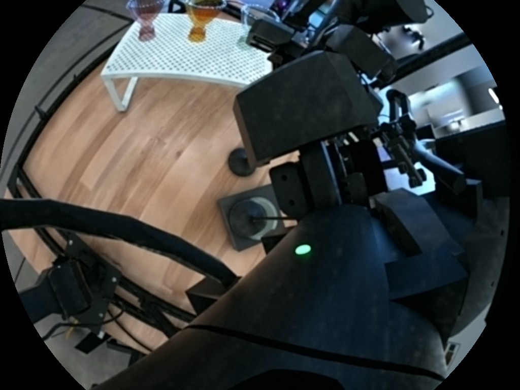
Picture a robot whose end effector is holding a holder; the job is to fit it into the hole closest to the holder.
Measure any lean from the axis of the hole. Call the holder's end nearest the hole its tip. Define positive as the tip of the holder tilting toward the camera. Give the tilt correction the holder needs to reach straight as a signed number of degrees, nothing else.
-3.3
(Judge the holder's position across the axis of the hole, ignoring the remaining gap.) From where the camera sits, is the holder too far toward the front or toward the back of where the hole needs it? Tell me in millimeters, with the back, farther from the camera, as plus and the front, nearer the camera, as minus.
-26.6 mm
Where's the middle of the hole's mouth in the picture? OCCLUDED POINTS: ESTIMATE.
[258, 218]
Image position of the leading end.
[247, 218]
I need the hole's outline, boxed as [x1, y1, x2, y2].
[241, 200, 274, 236]
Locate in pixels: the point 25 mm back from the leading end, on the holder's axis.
[253, 218]
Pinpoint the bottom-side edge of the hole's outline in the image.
[258, 236]
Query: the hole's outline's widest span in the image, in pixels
36
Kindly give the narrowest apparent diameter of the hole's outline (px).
33
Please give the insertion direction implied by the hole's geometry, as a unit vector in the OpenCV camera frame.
[-0.39, 0.11, 0.91]
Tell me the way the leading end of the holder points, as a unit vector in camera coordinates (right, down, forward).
[-0.44, 0.11, 0.89]
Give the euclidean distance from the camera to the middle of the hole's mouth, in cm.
35.9 cm
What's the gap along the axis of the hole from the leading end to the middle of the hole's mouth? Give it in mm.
Can't tell exactly at this size: roughly 0 to 29 mm. A closer look would settle it.
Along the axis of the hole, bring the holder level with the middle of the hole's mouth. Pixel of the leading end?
[245, 218]
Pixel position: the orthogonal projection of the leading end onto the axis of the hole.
[260, 218]
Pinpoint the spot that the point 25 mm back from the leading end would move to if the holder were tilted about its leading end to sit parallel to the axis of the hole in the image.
[252, 218]
